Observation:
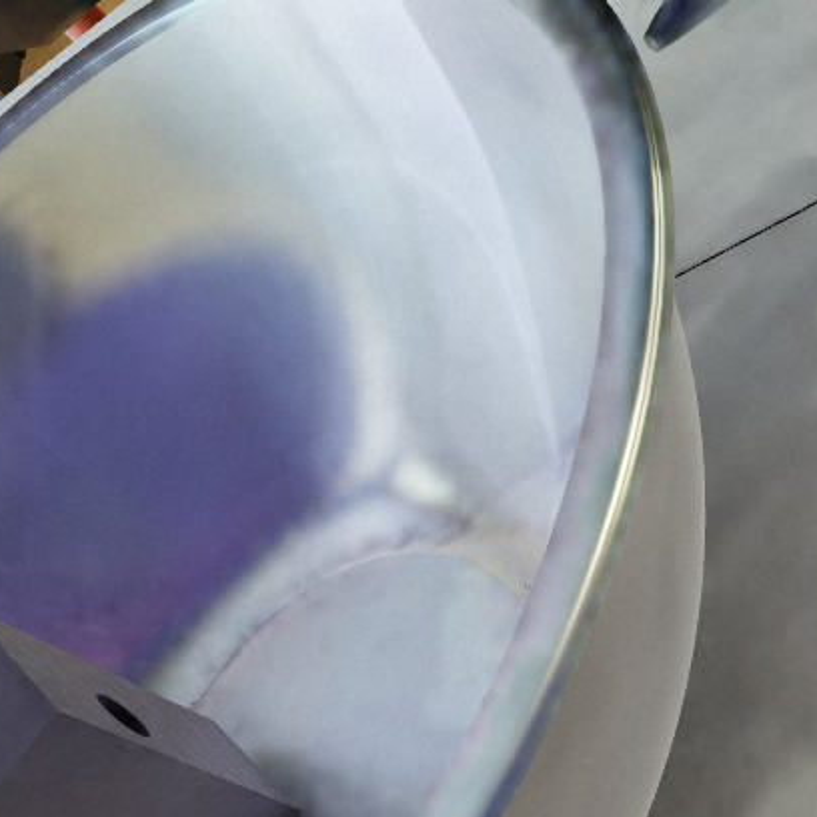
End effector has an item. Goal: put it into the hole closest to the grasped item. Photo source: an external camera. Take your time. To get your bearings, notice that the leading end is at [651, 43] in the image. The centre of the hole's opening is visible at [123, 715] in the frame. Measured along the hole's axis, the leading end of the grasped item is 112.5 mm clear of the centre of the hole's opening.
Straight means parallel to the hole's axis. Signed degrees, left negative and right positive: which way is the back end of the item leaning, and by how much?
+4°
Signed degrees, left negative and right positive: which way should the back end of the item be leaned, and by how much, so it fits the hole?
-4°
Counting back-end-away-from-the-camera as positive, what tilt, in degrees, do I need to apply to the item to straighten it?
-3 degrees
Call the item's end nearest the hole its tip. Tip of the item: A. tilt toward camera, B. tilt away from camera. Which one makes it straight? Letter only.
B
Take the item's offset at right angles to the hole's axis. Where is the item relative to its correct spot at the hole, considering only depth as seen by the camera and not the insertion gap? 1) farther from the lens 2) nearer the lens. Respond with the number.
2
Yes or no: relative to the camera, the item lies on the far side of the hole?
No
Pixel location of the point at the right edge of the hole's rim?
[149, 736]
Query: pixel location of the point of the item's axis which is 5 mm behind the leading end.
[678, 15]
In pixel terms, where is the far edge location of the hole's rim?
[127, 710]
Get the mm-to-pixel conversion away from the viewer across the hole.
1.5
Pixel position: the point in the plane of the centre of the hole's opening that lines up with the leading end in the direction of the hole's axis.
[110, 712]
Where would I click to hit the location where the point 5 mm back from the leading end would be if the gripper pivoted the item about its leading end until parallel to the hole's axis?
[676, 12]
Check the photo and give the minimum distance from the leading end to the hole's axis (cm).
0.40
